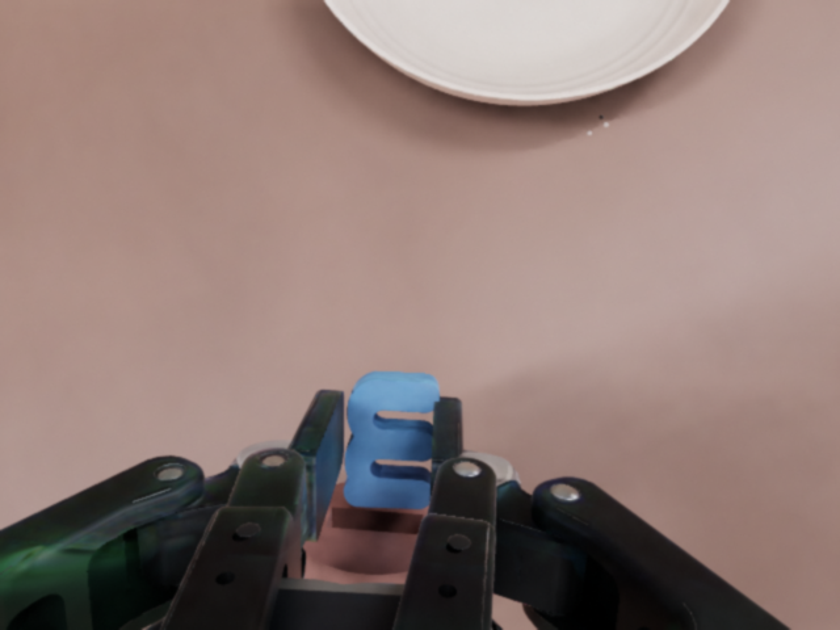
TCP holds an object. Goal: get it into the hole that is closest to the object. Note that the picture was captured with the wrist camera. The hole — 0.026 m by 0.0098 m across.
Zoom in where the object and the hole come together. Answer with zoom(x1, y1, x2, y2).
zoom(290, 360, 510, 580)
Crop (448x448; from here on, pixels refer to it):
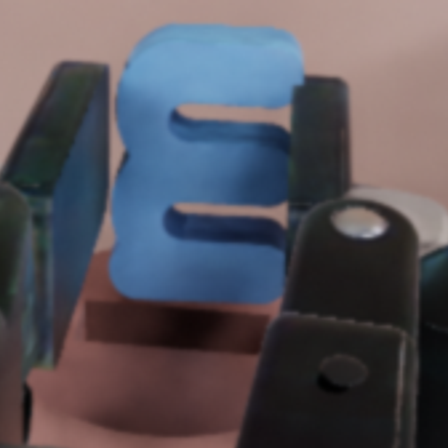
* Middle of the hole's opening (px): (173, 327)
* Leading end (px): (197, 288)
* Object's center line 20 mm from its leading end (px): (207, 151)
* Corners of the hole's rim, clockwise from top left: (85, 299), (270, 314), (267, 356), (71, 340)
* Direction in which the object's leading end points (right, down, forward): [-0.07, 0.98, 0.21]
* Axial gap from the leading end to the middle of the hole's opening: 5.0 mm
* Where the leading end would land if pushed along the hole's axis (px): (196, 321)

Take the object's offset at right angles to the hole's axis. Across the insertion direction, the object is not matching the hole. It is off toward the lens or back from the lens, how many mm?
Back from the lens, 1.5 mm.

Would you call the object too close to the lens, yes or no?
No

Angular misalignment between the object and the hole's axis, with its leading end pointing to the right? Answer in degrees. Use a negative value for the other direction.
-0.5

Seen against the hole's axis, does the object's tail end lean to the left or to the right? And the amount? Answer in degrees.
0.5° right

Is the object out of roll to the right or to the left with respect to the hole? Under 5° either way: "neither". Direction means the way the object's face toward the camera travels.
neither
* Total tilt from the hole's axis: 1.5°
